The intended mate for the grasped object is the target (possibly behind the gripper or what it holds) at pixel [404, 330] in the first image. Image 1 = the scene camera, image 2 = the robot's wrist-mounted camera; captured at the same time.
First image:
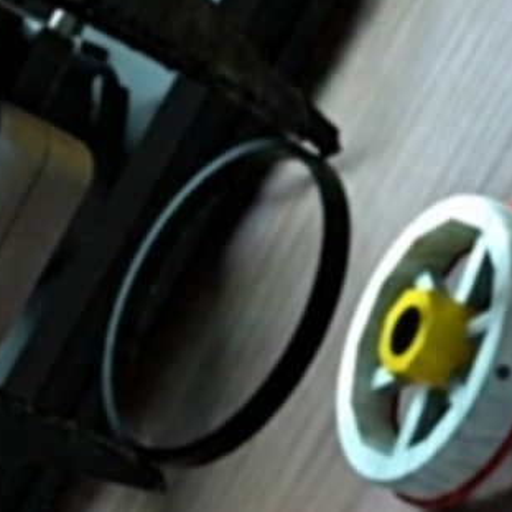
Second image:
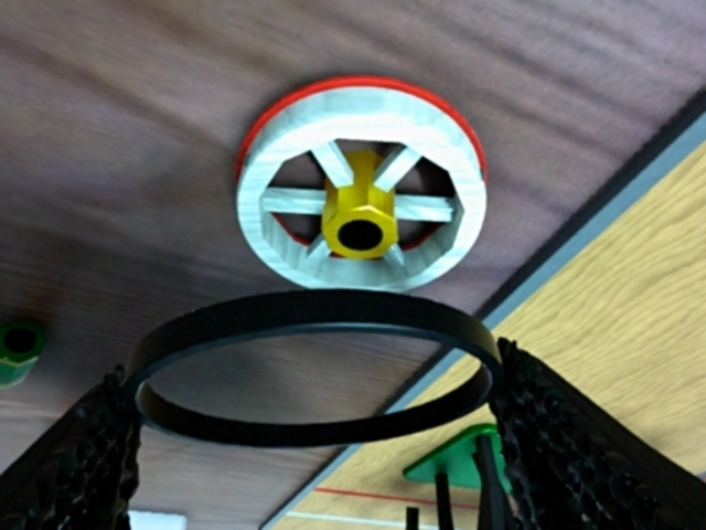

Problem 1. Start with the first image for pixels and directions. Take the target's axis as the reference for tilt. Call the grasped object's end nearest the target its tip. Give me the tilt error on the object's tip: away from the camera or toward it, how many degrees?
Away from the camera, 6°

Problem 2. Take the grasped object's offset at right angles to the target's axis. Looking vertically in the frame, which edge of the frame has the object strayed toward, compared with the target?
The bottom edge

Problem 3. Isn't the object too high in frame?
No

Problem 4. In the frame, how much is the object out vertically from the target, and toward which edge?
8.2 mm, toward the bottom edge

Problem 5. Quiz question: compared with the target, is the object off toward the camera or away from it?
Toward it

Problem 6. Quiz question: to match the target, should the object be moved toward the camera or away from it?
Away from it

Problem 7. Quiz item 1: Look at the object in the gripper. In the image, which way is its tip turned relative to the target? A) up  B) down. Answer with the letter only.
B
